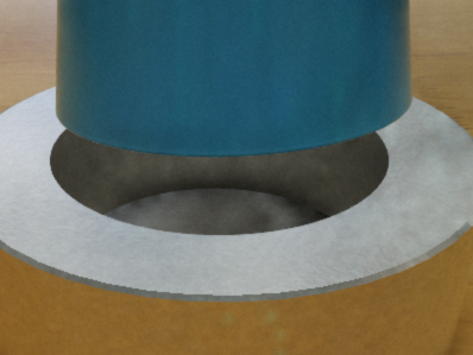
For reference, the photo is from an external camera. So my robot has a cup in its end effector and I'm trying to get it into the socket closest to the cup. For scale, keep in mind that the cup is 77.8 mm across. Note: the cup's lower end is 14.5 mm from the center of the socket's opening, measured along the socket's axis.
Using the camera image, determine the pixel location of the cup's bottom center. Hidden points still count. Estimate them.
[230, 97]

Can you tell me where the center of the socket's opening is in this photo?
[217, 148]

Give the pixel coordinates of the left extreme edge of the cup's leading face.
[58, 104]

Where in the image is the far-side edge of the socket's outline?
[219, 86]

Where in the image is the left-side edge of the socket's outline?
[52, 147]

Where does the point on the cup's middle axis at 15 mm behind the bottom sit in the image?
[229, 27]

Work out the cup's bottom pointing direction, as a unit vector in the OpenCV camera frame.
[0.06, 0.84, 0.53]

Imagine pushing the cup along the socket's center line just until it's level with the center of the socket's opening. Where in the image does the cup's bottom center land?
[228, 157]

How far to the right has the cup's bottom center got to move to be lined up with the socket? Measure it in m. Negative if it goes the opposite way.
-0.0028

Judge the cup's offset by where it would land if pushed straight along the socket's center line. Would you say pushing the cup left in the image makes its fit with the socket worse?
No

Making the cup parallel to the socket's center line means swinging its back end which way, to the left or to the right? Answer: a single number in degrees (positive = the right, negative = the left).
2

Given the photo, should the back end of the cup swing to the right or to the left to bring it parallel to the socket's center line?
right

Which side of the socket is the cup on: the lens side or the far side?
the lens side

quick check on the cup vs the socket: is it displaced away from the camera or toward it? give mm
toward the camera, 4.9 mm

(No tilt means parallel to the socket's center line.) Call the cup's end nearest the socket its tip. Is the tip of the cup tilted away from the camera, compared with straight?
No

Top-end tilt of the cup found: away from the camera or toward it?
The top end is tilted 6° away from the camera.
